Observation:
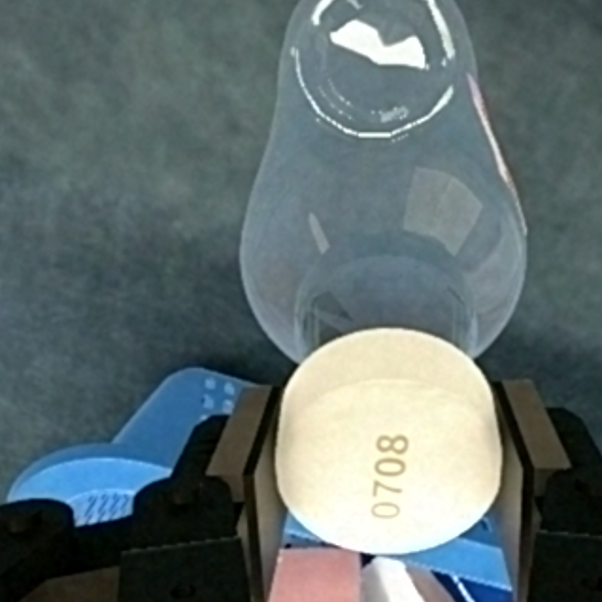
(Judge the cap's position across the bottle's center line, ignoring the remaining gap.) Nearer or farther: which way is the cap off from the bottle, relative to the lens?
Farther
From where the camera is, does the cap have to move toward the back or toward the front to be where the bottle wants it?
front
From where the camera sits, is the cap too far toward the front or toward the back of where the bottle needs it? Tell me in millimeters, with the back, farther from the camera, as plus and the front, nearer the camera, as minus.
+2.4 mm
